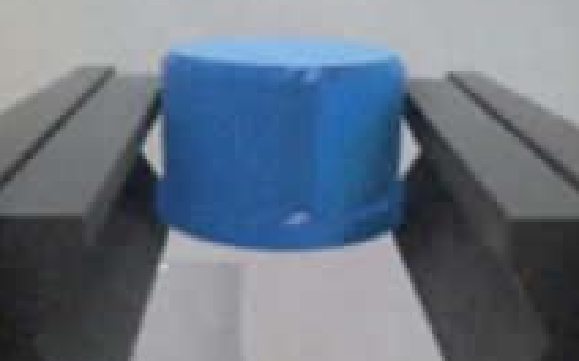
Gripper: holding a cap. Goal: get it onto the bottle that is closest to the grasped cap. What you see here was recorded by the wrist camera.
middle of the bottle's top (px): (152, 257)
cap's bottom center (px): (280, 206)
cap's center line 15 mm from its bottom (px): (283, 95)
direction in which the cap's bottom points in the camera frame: [-0.03, 0.95, 0.31]
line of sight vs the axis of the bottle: 86°
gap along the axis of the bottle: 9 mm
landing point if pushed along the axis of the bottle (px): (276, 269)
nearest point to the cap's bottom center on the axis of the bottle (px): (156, 197)
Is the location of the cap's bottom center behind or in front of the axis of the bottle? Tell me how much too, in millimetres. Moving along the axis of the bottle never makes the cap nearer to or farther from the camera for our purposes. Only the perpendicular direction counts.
Unclear from this view: probably between 18 mm in front and 2 mm in front. A closer look or another angle would help.
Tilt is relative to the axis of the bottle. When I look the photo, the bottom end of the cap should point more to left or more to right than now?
left
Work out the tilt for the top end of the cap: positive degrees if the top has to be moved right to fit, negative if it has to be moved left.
+4°
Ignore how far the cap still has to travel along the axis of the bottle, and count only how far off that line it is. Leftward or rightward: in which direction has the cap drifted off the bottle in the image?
Rightward
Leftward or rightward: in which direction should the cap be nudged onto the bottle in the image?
Leftward
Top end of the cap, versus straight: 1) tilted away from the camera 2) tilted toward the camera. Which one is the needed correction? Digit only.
1
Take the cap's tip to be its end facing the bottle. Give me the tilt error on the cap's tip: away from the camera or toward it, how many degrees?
Away from the camera, 19°
